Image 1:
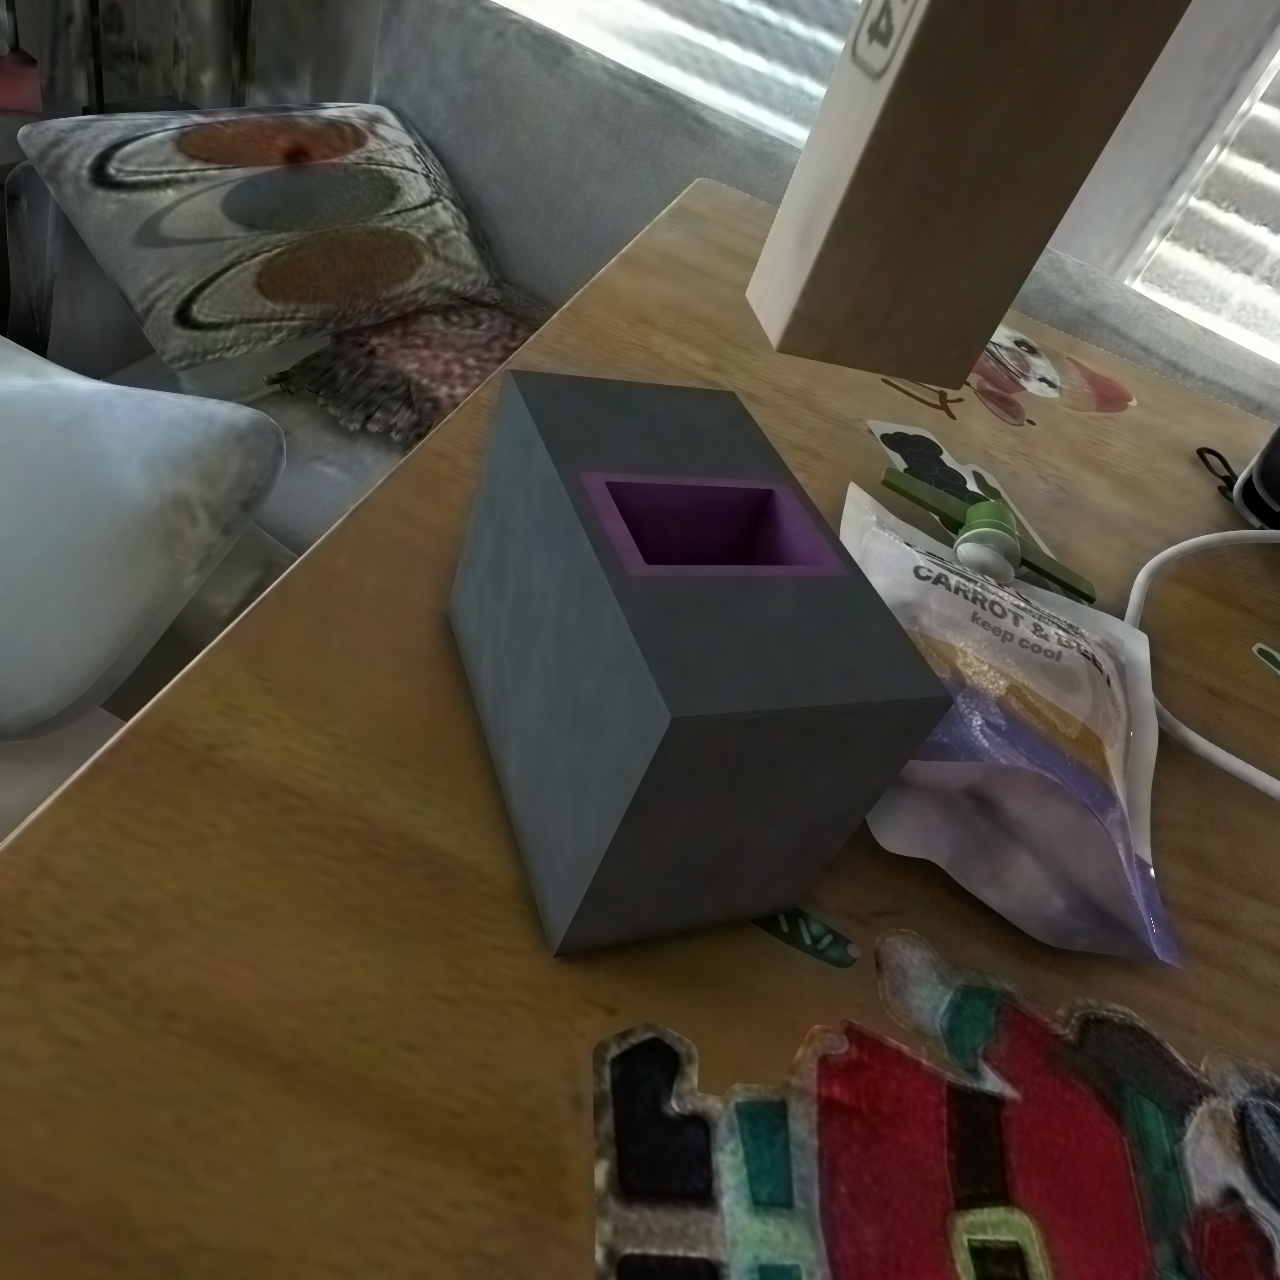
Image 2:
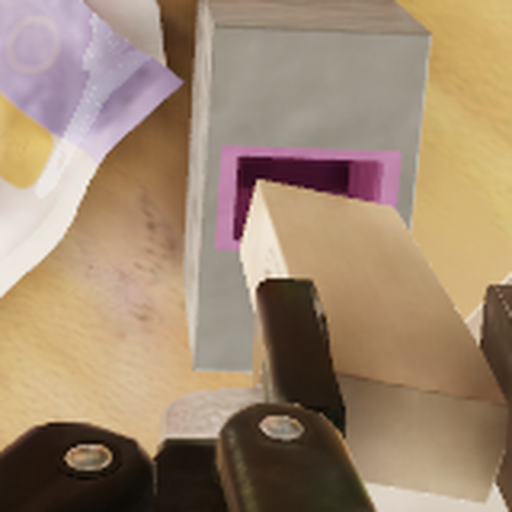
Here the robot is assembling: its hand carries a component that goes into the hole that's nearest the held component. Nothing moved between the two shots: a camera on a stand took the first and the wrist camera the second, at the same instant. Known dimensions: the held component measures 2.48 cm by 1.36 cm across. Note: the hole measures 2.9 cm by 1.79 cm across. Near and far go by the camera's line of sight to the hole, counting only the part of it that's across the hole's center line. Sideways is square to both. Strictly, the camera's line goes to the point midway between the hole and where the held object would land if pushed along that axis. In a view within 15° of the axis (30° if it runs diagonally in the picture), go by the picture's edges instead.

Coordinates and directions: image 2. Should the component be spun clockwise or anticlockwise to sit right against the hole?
anticlockwise

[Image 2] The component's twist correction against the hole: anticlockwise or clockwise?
The twist correction is anticlockwise.

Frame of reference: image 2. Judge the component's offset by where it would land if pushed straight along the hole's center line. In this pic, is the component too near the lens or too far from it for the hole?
Too near

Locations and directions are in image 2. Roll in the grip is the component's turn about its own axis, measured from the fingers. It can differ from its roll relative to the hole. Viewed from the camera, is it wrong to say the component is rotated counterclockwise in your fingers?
Yes

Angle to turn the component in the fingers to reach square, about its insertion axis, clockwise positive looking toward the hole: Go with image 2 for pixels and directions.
-11°

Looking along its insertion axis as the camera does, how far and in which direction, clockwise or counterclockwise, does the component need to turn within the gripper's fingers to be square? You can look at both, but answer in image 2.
It needs to turn 11° counterclockwise in the fingers.
